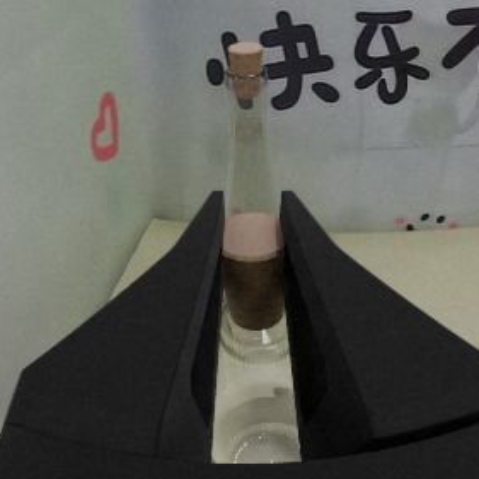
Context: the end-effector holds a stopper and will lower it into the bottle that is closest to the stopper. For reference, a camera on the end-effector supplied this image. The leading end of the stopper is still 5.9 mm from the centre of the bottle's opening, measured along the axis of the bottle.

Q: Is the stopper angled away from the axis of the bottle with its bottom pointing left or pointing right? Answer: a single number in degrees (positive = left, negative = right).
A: 0.9
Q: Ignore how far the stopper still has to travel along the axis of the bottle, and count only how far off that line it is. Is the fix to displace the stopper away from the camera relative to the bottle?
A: Yes
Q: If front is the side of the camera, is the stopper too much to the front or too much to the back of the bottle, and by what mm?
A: Too much to the front, 5.0 mm.
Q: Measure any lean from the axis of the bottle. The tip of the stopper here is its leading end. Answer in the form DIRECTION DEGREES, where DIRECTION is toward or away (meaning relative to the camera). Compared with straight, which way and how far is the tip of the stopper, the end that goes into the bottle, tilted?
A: toward 9.2
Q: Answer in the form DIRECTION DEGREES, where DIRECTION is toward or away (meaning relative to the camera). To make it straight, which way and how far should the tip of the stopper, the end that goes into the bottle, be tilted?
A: away 9.2
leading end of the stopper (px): (256, 313)
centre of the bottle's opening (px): (258, 310)
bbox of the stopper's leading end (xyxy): [230, 295, 283, 332]
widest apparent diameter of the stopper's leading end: 53 px
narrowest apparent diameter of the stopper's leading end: 37 px
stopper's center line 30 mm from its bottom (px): (253, 242)
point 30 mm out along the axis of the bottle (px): (254, 255)
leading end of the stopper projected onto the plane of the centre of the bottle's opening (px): (257, 322)
